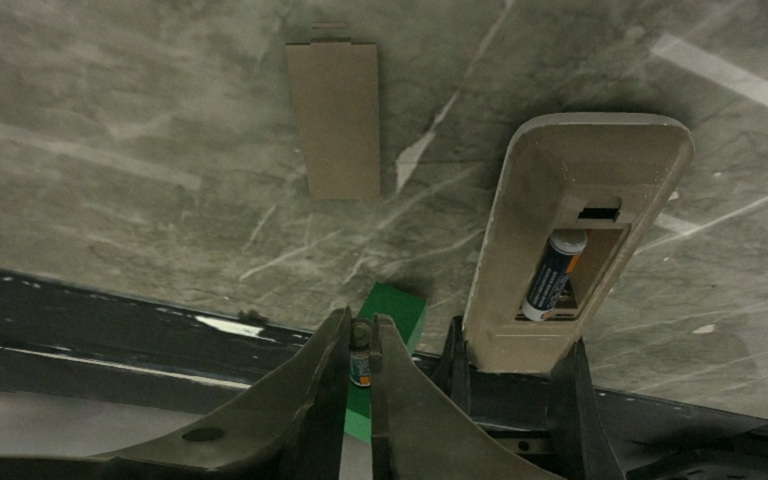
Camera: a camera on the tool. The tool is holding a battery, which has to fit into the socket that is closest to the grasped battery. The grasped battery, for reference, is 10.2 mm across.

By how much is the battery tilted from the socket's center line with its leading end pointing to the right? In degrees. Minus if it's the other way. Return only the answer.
1
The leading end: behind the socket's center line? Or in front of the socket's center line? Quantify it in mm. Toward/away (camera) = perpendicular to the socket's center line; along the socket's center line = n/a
0 mm
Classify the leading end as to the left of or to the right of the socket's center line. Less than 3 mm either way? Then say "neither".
neither
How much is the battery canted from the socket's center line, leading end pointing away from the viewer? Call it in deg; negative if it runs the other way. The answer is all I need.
11
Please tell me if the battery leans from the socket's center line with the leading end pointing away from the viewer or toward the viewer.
Away
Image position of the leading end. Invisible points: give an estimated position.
(364,371)
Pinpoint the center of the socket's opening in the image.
(364,374)
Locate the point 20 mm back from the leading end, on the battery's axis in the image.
(362,356)
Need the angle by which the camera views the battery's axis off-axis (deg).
14
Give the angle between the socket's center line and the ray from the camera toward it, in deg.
25
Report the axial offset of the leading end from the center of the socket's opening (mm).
3
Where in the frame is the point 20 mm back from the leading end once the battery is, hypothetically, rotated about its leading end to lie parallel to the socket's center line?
(363,345)
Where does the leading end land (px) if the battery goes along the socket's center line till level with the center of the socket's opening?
(364,375)
